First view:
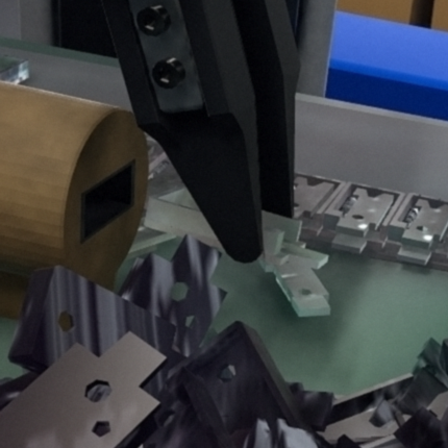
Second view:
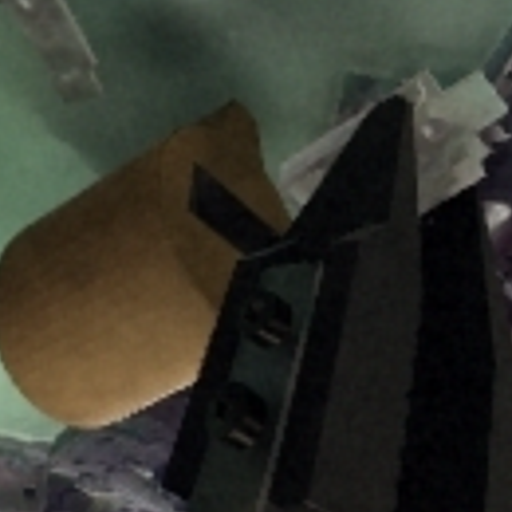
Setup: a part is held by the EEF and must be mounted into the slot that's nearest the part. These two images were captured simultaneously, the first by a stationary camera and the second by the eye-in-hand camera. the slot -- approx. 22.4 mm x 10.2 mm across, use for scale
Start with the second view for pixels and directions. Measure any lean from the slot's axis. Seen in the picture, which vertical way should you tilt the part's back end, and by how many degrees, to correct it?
Down, 3°

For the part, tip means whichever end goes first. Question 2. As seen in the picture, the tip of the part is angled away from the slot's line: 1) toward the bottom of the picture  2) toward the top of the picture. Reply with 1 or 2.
1

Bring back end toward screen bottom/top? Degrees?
Toward screen bottom, 3°

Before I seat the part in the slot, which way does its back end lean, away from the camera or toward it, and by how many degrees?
Away from the camera, by 3 degrees.

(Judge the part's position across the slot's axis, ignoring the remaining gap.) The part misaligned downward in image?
Yes

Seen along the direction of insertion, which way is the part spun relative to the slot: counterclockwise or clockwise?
It's spun clockwise.

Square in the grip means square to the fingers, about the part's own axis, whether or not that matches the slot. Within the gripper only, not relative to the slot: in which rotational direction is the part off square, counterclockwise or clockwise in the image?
Clockwise
